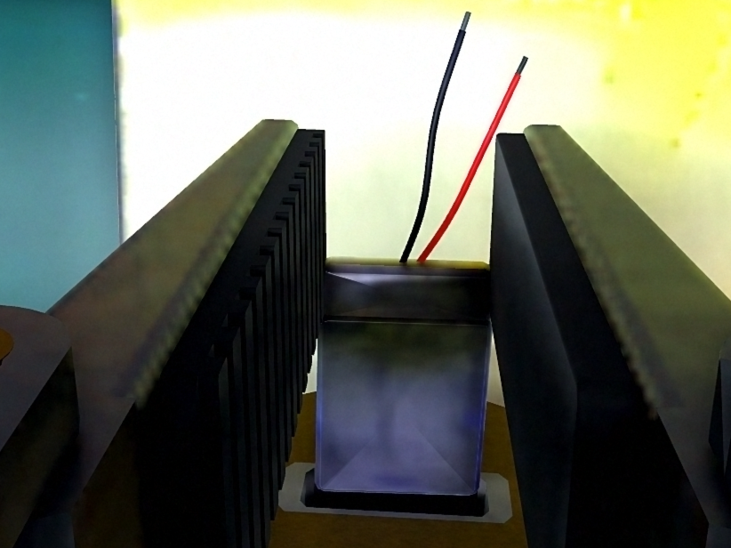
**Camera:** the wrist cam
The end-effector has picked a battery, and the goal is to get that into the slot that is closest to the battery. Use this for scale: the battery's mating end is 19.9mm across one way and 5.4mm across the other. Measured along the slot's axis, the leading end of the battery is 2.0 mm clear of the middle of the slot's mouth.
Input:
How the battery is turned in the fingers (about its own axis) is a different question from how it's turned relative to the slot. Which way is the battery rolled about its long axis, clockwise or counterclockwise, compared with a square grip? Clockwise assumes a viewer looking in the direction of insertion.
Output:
counterclockwise
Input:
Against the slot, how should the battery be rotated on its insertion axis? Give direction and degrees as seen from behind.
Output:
Clockwise 2°
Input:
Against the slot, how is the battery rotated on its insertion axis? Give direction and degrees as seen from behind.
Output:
Anticlockwise 2°
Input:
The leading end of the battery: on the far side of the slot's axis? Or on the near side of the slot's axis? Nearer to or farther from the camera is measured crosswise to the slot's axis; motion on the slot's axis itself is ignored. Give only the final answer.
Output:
near side
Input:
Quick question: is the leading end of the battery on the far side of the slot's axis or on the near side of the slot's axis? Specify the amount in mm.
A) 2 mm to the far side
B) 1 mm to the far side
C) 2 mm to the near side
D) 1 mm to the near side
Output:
C
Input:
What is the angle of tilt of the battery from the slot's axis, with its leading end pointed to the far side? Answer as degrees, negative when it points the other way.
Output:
-1
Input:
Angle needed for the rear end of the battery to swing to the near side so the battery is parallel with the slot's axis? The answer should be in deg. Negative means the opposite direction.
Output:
+1
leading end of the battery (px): [396, 484]
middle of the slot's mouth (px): [395, 491]
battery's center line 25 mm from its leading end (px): [406, 296]
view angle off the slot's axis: 56 deg
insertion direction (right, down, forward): [-0.05, 0.92, 0.38]
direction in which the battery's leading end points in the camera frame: [-0.05, 0.93, 0.35]
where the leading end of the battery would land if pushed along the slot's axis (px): [396, 498]
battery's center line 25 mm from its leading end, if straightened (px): [407, 298]
